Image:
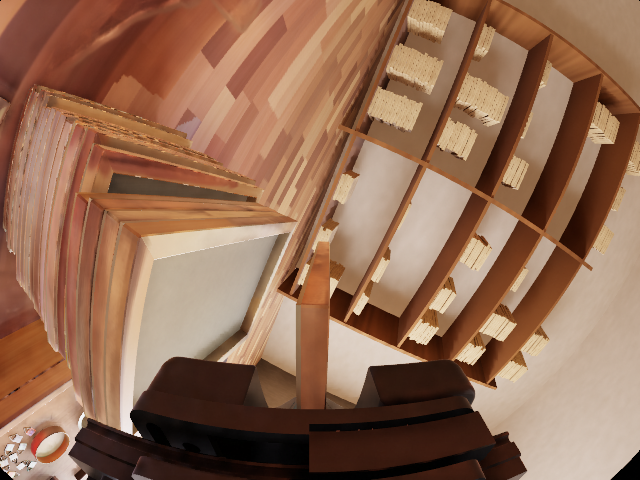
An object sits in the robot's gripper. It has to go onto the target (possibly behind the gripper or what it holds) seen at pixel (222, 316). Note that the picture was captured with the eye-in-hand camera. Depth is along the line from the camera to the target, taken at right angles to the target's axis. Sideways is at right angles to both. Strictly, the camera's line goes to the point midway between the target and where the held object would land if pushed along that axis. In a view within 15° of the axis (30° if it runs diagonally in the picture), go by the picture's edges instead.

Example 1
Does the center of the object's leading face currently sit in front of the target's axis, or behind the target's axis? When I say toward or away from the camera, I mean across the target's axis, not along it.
Behind
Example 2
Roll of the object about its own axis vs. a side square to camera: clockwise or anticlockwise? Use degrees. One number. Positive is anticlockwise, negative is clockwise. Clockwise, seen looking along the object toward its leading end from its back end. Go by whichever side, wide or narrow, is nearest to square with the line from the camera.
29
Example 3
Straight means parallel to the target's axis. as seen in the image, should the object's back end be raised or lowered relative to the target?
it should be lowered.
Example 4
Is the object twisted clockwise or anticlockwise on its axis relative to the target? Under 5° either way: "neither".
neither
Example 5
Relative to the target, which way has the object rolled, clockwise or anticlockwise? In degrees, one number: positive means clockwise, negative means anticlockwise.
1
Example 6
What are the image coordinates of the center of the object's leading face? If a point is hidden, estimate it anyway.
(310, 348)
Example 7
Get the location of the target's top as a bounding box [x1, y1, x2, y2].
[122, 220, 298, 453]
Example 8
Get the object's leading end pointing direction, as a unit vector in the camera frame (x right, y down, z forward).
[-1.00, -0.03, 0.03]
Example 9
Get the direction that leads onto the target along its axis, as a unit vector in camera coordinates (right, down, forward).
[-0.89, -0.43, 0.14]
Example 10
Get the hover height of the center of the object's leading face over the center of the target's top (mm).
75 mm
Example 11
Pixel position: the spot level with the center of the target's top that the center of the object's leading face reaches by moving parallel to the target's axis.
(237, 307)
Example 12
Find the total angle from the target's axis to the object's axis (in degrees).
25°
